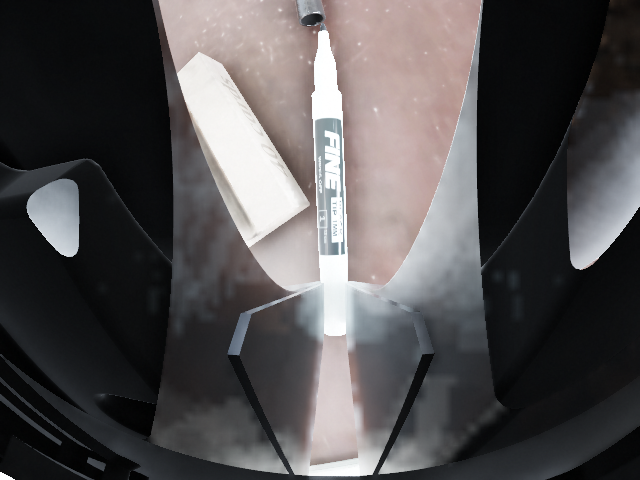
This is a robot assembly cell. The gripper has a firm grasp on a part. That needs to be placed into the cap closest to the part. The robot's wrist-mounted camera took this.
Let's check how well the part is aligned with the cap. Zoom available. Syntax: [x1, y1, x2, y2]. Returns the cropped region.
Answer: [260, 0, 360, 100]
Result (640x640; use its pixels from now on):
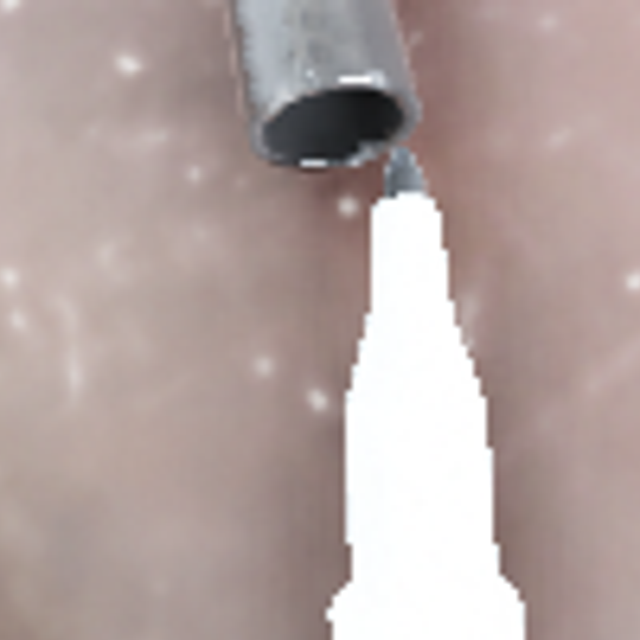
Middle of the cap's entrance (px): [334, 128]
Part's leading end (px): [401, 146]
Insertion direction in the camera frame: [-0.17, -0.98, -0.11]
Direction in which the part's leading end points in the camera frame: [-0.04, -1.00, -0.05]
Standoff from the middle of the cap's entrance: 2.3 mm
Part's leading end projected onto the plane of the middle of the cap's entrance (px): [395, 118]
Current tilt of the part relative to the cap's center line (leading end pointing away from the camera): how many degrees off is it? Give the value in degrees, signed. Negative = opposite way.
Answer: 4
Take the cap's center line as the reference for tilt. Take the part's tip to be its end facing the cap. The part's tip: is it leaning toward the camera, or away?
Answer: away
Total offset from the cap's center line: 3.9 mm
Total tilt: 9°
